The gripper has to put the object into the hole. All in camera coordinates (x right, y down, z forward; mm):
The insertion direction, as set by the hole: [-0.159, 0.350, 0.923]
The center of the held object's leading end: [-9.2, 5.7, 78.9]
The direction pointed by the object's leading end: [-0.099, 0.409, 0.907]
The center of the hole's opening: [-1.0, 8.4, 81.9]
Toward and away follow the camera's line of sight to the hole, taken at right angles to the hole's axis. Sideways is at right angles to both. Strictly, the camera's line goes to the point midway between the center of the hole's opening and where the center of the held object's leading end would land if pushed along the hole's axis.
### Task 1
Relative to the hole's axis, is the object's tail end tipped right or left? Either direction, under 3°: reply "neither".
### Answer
left
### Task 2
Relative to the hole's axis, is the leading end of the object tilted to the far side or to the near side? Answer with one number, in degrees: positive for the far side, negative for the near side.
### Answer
-2
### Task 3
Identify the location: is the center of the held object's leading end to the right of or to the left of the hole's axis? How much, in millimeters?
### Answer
9 mm left
